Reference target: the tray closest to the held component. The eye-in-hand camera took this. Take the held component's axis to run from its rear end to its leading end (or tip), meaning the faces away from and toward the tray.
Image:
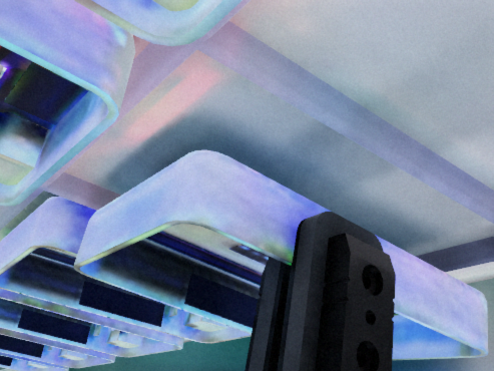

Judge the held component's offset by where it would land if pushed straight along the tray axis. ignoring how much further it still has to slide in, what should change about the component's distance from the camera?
make it closer
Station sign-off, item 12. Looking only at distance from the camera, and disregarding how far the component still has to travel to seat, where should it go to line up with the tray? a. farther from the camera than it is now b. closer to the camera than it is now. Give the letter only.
b
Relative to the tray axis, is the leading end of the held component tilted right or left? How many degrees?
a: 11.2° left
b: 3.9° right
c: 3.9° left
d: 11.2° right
b
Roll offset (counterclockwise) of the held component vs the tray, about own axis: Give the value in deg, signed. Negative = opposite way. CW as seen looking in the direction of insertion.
0.6
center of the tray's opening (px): [289, 218]
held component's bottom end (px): [289, 252]
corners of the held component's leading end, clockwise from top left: [89, 212], [205, 138], [493, 293], [335, 314]
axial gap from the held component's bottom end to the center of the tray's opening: 7 mm
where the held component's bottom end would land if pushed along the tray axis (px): [291, 232]
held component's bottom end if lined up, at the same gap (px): [287, 239]
